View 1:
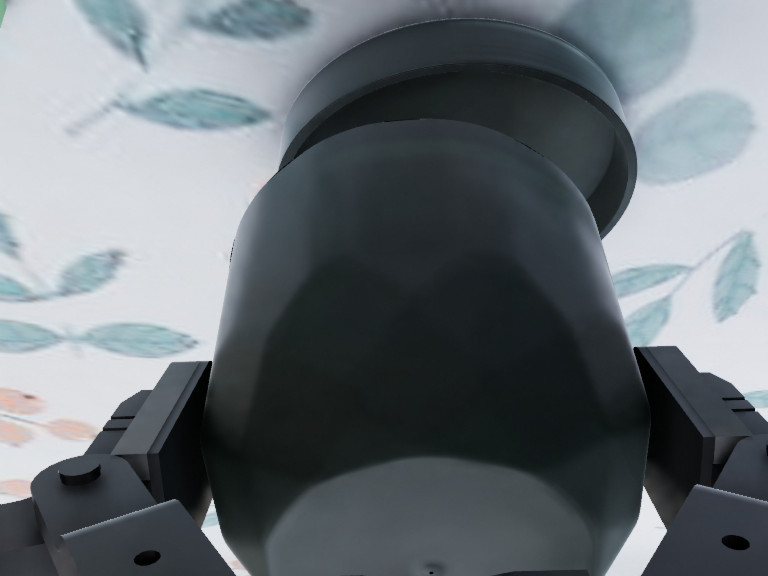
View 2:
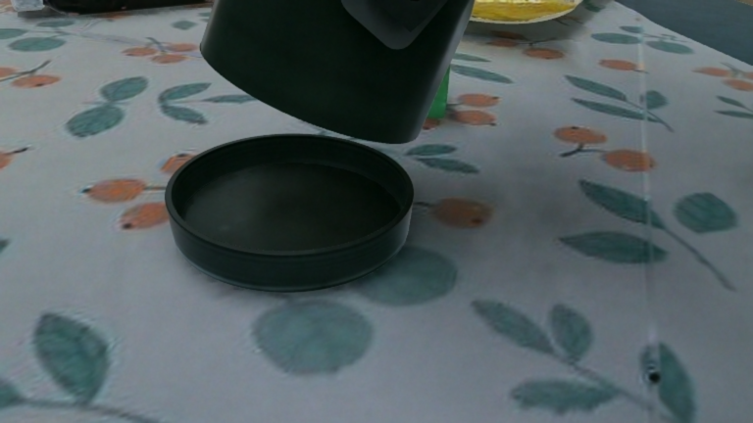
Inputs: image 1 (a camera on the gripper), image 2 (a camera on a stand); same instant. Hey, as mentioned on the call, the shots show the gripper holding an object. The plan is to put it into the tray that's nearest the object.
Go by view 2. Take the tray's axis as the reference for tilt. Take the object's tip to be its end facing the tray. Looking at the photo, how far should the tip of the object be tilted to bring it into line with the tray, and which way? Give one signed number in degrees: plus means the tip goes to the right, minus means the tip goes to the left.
21°

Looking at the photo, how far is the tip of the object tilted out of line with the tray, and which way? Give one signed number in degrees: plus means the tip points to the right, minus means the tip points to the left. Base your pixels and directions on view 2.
-21°

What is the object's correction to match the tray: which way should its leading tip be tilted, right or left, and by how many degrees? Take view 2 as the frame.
Right, 21 degrees

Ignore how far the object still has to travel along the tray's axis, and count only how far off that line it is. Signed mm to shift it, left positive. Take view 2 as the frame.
8 mm

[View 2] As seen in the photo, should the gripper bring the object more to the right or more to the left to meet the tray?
It should bring it more to the left.

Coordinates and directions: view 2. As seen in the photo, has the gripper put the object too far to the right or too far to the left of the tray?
It has put it too far to the right.

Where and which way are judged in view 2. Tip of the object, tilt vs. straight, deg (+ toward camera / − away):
3°

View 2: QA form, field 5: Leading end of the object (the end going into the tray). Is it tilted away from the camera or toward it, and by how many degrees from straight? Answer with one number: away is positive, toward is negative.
-3°

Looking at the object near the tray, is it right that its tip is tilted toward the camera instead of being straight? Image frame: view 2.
Yes

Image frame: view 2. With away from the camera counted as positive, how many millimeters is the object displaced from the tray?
11 mm
